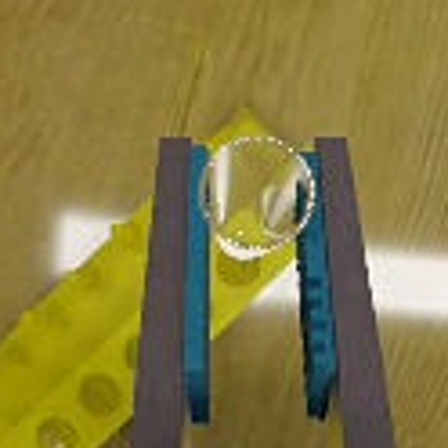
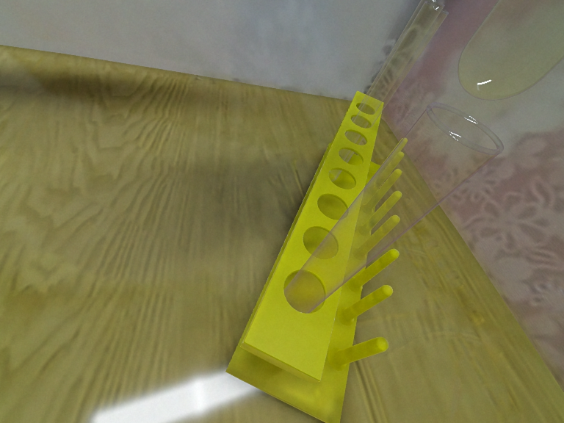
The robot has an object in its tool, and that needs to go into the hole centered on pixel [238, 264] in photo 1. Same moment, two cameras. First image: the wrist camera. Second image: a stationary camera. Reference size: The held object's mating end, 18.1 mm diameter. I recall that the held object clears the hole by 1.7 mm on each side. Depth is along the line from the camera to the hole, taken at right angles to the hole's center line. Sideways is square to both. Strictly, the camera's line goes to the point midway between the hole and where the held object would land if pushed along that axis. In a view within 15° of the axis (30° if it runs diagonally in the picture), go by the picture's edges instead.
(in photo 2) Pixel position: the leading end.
[472, 95]
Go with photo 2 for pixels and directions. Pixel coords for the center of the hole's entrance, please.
[320, 242]
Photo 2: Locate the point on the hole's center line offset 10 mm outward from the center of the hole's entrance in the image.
[327, 232]
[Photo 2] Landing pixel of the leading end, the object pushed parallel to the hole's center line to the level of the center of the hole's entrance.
[329, 259]
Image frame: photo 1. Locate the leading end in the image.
[243, 234]
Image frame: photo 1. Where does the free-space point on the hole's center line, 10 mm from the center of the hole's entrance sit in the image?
[238, 264]
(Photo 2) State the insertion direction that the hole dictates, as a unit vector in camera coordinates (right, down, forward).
[-0.24, 0.60, 0.77]
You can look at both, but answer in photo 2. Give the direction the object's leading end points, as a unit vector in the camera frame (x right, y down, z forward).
[-0.25, 0.60, 0.76]
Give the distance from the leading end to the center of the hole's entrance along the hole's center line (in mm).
96.5 mm
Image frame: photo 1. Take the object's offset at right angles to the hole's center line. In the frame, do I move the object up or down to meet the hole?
down
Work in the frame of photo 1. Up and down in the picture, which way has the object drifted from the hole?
Up
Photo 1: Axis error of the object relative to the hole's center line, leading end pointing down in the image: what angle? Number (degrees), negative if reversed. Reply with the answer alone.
0
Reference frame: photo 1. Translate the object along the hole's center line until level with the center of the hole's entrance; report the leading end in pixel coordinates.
[240, 241]
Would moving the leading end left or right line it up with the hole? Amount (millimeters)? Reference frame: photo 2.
Left, 9.7 mm
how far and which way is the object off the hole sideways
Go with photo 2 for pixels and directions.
9.7 mm right
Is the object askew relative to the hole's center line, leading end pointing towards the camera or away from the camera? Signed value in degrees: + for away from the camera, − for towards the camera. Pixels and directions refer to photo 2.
0
